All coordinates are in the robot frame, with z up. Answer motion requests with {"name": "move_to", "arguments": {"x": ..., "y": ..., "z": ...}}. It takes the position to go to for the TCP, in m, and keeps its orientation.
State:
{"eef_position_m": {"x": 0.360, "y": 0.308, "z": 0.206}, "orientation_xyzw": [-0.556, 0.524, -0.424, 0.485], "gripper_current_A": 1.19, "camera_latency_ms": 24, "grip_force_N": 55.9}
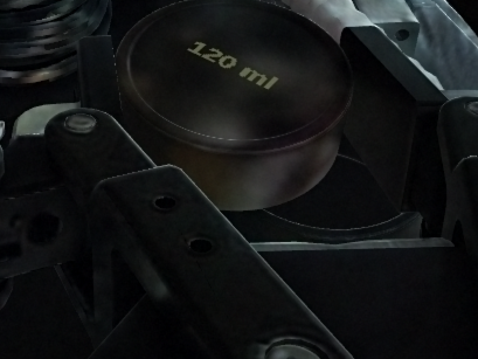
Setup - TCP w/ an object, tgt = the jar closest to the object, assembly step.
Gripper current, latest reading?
1.19 A

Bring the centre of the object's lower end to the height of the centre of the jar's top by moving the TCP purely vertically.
{"name": "move_to", "arguments": {"x": 0.360, "y": 0.308, "z": 0.203}}
